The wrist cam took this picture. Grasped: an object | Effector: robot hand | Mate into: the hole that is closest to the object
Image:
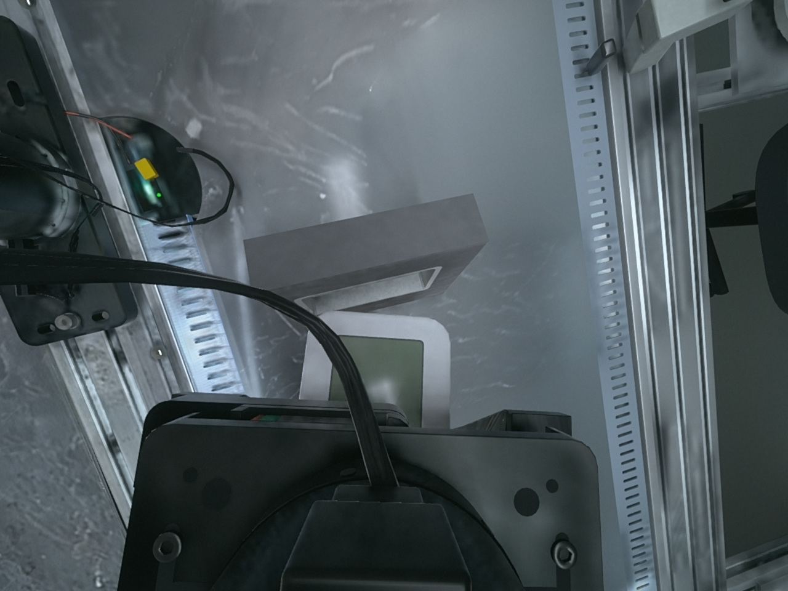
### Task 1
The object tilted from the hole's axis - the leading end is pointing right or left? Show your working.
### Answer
Leading end at [380, 321]
30 mm back along its center line: [377, 373]
If it were straight, that would be at [393, 371]
The difference has a component of 15.8 px left
At about 1.76 px/mm, that's 15.8 / 1.76 = 9.0 mm
Its tail end leans asin(9.0 / 30) = 17° that way, so its leading end points right
Final answer: Right
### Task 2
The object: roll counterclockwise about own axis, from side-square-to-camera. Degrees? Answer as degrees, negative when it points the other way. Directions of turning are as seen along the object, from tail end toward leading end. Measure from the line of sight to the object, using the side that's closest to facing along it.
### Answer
-1
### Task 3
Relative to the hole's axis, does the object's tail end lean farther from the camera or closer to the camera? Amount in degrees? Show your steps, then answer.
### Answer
If it were straight, the object would be seen about 82° from end-on
It's seen about 78° from end-on
Its tail end leans 82 - 78 = 4° closer to the camera, so its leading end points farther from the camera
Final answer: 4° closer
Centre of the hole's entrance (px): [370, 293]
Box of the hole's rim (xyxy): [299, 267, 436, 314]
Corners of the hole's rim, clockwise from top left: [299, 299], [436, 267], [424, 289], [316, 314]
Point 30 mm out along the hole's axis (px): [382, 342]
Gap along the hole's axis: 18.0 mm
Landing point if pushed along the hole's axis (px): [373, 292]
